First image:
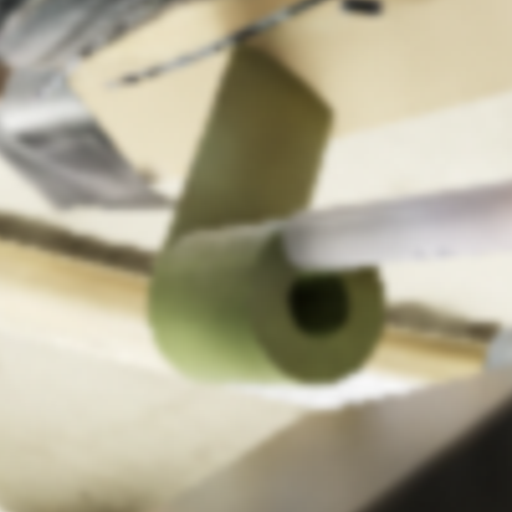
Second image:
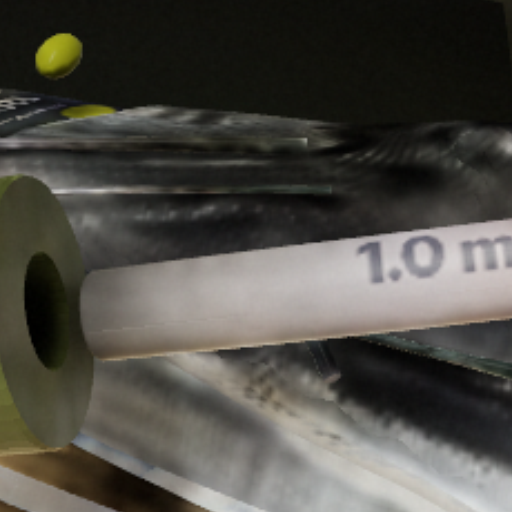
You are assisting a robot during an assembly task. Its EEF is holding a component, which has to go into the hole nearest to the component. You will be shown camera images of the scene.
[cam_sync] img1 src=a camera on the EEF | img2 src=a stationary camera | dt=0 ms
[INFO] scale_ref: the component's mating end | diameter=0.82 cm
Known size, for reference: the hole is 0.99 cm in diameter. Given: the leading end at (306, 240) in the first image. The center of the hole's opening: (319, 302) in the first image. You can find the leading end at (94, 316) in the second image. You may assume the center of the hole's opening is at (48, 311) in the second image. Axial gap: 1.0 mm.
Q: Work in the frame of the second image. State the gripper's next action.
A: Move the component 1 mm toward the top of the picture and 9 mm toward the viewer. Then push it straight in.
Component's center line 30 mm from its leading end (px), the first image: (458, 222)
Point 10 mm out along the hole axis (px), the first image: (365, 299)
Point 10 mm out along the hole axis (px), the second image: (165, 296)
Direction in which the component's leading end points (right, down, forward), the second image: [-0.94, 0.11, 0.32]
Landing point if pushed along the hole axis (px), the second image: (83, 317)
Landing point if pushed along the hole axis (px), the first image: (301, 241)

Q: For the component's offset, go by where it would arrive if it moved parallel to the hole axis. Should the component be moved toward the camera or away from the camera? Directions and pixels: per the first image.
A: away from the camera

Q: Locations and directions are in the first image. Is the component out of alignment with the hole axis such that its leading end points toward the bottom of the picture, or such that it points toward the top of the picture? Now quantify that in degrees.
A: 0 degrees
